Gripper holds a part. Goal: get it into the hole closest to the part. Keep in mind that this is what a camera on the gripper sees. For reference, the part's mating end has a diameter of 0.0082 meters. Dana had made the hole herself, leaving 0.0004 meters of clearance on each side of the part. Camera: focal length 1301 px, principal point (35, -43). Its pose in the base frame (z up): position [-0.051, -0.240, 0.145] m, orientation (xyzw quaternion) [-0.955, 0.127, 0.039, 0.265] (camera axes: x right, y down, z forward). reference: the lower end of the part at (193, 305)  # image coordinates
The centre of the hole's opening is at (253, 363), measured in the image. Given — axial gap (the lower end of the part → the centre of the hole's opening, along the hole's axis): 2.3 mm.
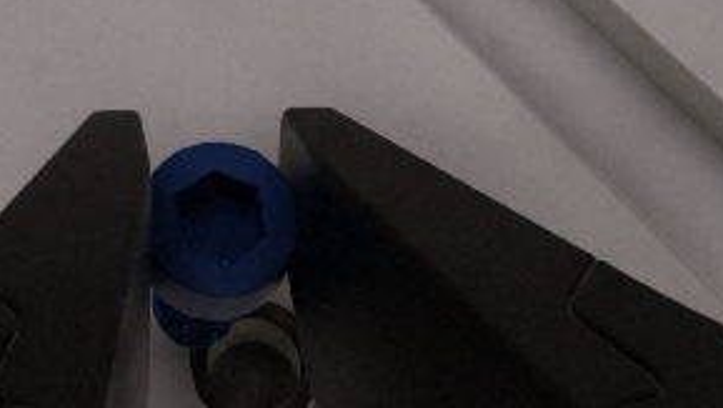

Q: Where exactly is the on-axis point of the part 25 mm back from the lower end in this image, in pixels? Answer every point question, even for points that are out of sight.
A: (217, 226)
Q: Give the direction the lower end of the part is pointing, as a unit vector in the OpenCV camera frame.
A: [0.03, 0.49, 0.87]
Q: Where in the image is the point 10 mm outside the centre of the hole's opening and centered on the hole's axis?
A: (253, 338)
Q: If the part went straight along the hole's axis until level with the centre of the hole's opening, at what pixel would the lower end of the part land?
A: (194, 311)
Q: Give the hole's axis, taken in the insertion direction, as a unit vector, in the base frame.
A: [0.00, 0.00, -1.00]
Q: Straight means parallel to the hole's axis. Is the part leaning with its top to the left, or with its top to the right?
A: Top to the right
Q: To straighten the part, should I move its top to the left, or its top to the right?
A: Top to the left
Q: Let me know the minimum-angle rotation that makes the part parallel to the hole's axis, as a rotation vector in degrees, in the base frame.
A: [-2, -6, 0]
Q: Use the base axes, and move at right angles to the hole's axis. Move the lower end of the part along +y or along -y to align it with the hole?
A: -y
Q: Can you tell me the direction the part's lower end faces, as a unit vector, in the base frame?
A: [-0.11, 0.04, -0.99]
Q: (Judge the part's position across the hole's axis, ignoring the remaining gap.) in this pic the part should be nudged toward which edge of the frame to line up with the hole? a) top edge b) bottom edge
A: b
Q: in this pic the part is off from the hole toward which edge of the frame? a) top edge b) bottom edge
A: a
